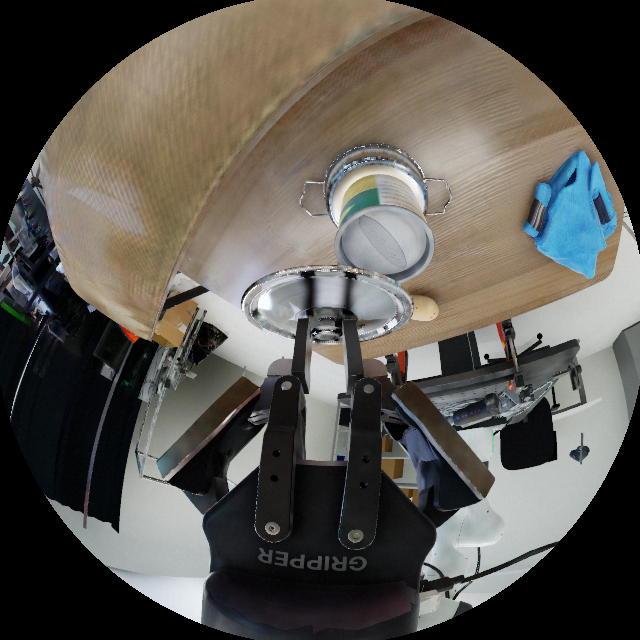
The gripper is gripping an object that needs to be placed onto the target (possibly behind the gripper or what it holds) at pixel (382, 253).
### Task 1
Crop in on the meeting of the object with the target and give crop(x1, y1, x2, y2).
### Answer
crop(220, 100, 540, 420)
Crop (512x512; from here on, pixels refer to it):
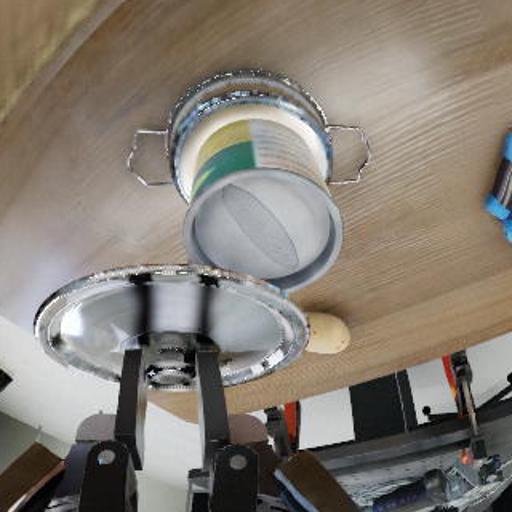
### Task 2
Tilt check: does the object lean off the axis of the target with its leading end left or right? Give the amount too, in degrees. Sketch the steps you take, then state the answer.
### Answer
Leading end at x=172, y=341
10 mm back along its center line: x=171, y=367
If it were straight, that would be at x=168, y=365
The difference has a component of 2.5 px right
At about 2.84 px/mm, that's 2.5 / 2.84 = 0.9 mm
Its rear end leans asin(0.9 / 10) = 5° that way, so its leading end points left
Final answer: Left, 5°
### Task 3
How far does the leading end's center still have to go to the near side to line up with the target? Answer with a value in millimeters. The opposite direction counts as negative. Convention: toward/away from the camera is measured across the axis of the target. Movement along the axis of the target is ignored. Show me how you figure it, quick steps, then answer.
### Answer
Leading end at x=172, y=341, target at x=260, y=245
Gap along the axis ≈ 40.9 mm
Pushed straight on, it lands at x=183, y=264
Its miss has a component of 23.9 px to the far side
Scale that way ≈ 1.79 px/mm
Offset = 23.9 / 1.79 = 13.4 mm
Final answer: 13.4
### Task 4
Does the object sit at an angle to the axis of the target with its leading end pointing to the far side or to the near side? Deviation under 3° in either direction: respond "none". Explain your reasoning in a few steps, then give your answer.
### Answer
If it were straight, the object would be seen about 55° from end-on
It's seen about 65° from end-on
Its rear end leans 65 - 55 = 10° to the far side, so its leading end points to the near side
Final answer: Near side
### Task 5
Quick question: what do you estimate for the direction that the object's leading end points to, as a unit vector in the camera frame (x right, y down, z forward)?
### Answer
[0.03, -0.92, 0.39]
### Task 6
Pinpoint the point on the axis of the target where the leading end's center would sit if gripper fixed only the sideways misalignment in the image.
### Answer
x=264, y=324
